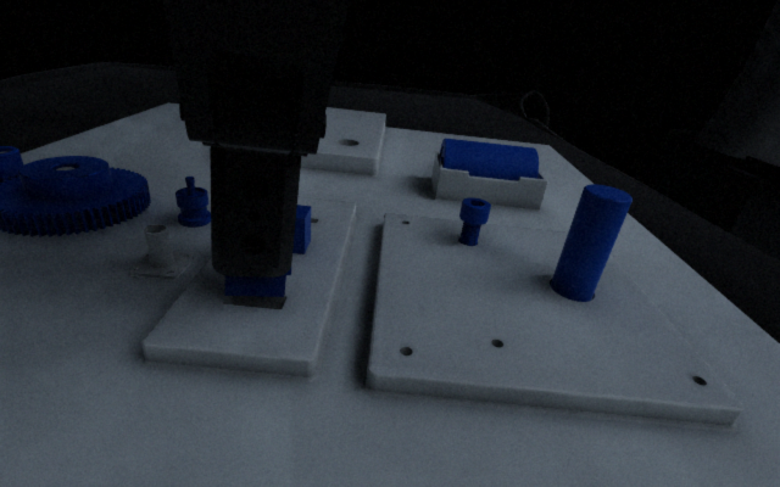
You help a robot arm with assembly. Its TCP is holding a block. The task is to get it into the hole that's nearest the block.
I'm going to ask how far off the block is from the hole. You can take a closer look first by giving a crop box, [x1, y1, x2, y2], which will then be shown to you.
[180, 230, 320, 370]
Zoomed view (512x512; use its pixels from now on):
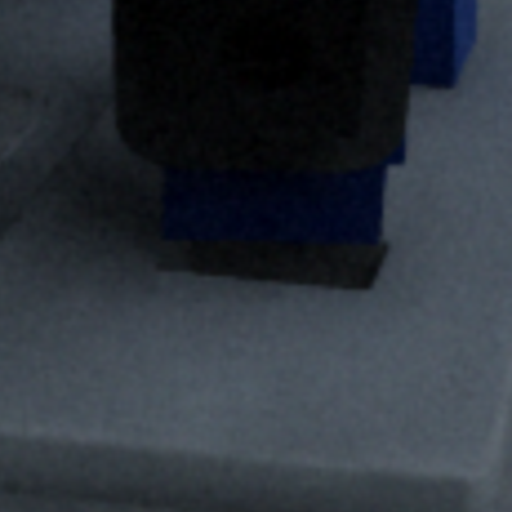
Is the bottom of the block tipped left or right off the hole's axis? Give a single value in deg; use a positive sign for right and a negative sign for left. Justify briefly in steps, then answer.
Bottom at [275, 220]
10 mm back along its center line: [280, 126]
If it were straight, that would be at [269, 126]
The difference has a component of 10.6 px right
At about 12.01 px/mm, that's 10.6 / 12.01 = 0.9 mm
Its rear end leans asin(0.9 / 10) = 5° that way, so its bottom points left
Answer: -5
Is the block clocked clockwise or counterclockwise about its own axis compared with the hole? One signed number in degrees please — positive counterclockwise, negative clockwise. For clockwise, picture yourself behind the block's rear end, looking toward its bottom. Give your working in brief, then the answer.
Across its bottom, its midline runs from [166, 216] to [380, 223]
Matched to the hole, that would run from [172, 203] to [377, 236]
So it's rolled about 13° counterclockwise
Answer: 13
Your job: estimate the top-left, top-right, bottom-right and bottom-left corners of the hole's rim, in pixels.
[182, 222], [388, 240], [369, 289], [153, 270]
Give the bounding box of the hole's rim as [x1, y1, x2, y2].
[153, 222, 388, 289]
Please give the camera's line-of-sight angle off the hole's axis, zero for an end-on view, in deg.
54°
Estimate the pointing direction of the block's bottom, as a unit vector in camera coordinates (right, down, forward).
[-0.18, 0.88, 0.44]
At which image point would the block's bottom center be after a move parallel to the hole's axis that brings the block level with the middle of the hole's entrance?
[277, 254]
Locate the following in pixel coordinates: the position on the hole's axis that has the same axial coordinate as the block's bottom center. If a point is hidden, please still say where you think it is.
[271, 220]
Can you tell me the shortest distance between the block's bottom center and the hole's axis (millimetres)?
0.3 mm
